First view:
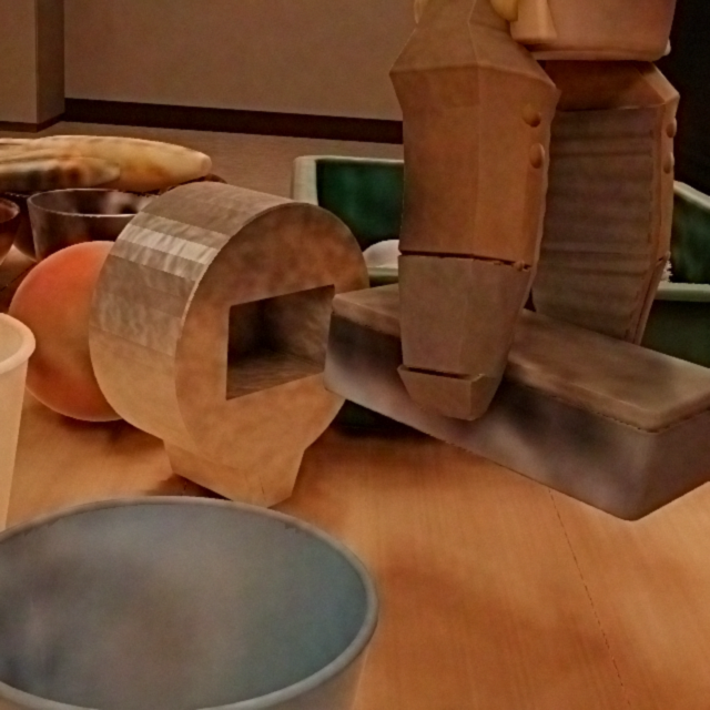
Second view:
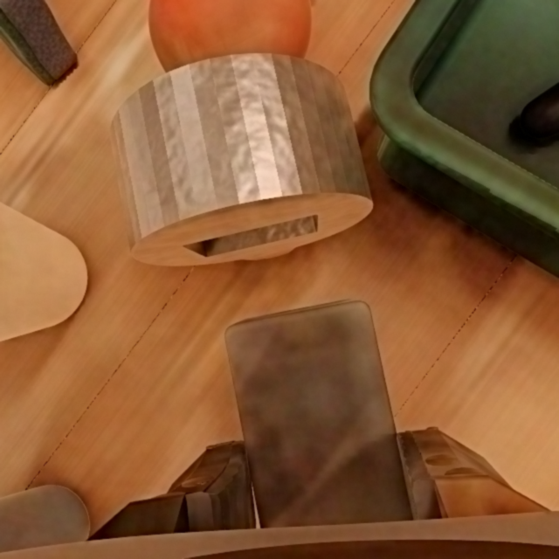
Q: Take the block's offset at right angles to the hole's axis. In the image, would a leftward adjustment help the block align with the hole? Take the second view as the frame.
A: Yes
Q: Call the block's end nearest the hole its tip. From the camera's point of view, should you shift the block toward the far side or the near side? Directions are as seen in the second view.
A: The far side
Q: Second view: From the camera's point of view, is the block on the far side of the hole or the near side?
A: The near side
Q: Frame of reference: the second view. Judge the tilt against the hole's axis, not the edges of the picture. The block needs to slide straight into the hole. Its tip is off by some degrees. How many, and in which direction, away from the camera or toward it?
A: 3 degrees, toward the camera.
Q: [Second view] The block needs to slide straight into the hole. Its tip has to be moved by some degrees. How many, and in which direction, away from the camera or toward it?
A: 3 degrees, away from the camera.
